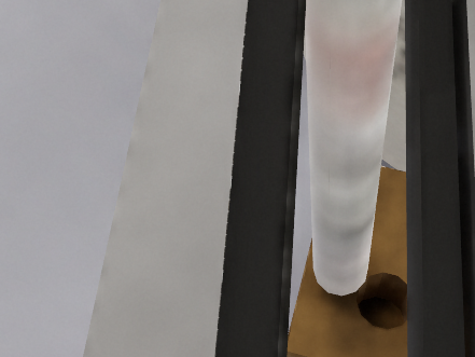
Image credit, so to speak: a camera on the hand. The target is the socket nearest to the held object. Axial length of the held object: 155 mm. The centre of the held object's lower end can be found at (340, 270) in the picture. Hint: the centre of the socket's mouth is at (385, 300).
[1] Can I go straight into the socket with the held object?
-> No. Tilt the held object's upper end 2 degrees to the right and 9 degrees further from the camera, pivoting on its bottom. Move the held object 7.5 mm to the right and 0.7 mm nearer to the camera. Then slide it straight in.

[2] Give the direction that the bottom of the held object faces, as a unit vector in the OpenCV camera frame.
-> [0.02, 0.48, 0.87]

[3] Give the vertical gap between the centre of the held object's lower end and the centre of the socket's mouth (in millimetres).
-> 3.8

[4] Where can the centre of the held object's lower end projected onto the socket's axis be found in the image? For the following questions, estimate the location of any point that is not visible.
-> (388, 290)

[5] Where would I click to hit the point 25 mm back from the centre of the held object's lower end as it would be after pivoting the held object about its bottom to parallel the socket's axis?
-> (358, 196)

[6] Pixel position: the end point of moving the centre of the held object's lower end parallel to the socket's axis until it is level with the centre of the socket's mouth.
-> (338, 280)
